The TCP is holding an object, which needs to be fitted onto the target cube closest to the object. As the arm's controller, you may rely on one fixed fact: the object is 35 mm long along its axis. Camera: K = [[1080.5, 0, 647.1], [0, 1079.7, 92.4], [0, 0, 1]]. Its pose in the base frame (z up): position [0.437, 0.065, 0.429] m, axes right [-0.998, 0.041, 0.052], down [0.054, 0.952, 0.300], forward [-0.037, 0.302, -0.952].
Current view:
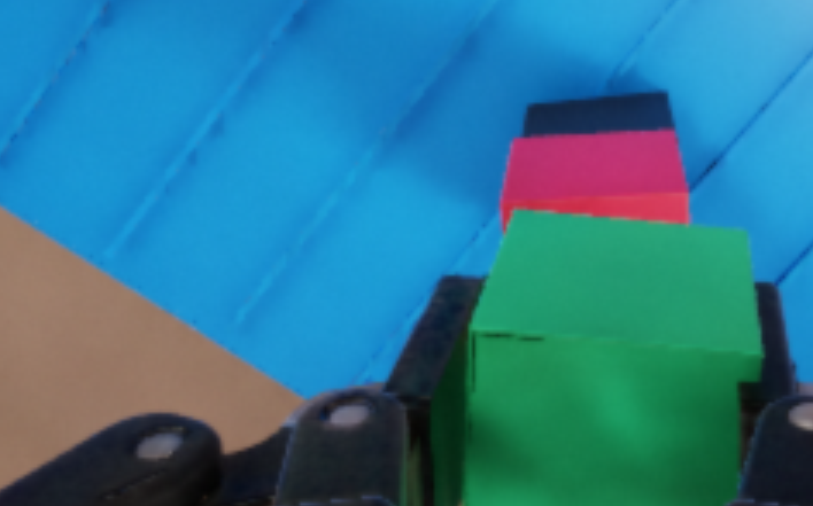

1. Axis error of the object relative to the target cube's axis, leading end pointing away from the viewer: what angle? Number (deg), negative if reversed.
-0.1

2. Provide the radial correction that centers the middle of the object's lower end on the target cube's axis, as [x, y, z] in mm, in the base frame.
[3.7, 12.4, 0.0]

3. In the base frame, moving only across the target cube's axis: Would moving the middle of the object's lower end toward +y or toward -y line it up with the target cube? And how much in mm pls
+y, 12.4 mm

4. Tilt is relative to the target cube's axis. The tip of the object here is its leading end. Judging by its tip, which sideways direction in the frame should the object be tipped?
Left

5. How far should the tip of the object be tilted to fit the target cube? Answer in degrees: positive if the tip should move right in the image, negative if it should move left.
-5.1°

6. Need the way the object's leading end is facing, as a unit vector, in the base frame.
[-0.09, 0.00, -1.00]

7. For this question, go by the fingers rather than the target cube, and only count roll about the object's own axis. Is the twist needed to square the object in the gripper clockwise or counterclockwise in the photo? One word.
counterclockwise

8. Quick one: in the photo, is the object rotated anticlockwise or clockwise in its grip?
It's rotated clockwise in its grip.

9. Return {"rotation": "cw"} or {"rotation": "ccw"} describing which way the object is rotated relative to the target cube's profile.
{"rotation": "cw"}

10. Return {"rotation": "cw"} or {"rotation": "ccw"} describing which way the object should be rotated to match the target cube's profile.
{"rotation": "ccw"}

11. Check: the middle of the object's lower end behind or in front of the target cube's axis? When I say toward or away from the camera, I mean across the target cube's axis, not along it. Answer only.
in front

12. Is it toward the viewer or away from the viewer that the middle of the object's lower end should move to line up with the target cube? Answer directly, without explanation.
away
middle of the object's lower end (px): (622, 321)
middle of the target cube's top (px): (599, 282)
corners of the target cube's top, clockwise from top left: (498, 201), (689, 190), (694, 357), (513, 369)
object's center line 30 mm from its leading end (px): (608, 440)
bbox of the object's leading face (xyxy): [503, 207, 748, 429]
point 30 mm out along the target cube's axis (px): (601, 367)
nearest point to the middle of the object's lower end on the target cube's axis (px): (602, 393)
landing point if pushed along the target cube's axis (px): (616, 221)
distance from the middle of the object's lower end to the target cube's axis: 12.9 mm
